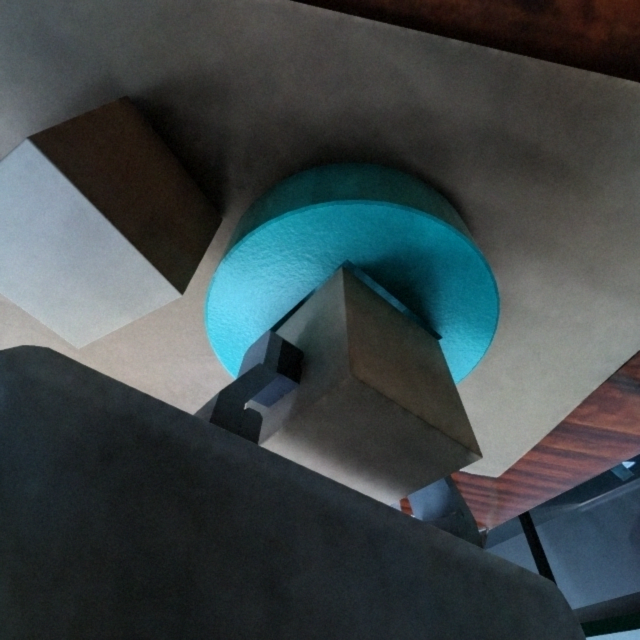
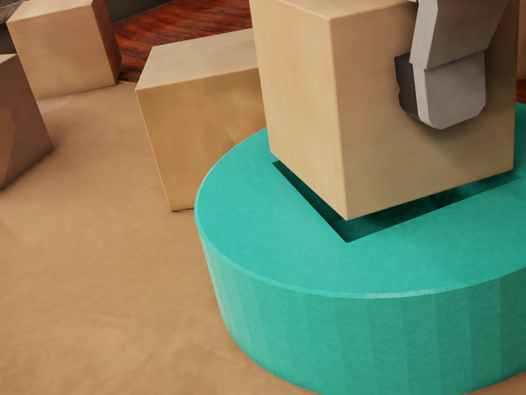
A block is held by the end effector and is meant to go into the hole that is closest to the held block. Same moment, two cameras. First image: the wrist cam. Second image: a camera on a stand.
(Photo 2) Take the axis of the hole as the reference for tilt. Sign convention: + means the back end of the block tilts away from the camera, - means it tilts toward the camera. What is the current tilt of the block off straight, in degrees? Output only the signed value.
+3
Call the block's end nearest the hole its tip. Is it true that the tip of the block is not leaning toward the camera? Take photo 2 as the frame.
No
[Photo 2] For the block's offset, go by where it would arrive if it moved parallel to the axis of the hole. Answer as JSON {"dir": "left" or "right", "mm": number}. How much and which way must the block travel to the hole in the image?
{"dir": "right", "mm": 0.9}
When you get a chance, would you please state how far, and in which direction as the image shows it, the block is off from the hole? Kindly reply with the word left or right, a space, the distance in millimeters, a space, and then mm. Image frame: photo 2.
left 0.9 mm
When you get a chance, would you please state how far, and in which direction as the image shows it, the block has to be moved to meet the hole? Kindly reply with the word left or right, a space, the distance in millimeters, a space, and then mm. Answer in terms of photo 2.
right 0.9 mm
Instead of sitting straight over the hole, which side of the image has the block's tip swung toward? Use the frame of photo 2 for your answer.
Left
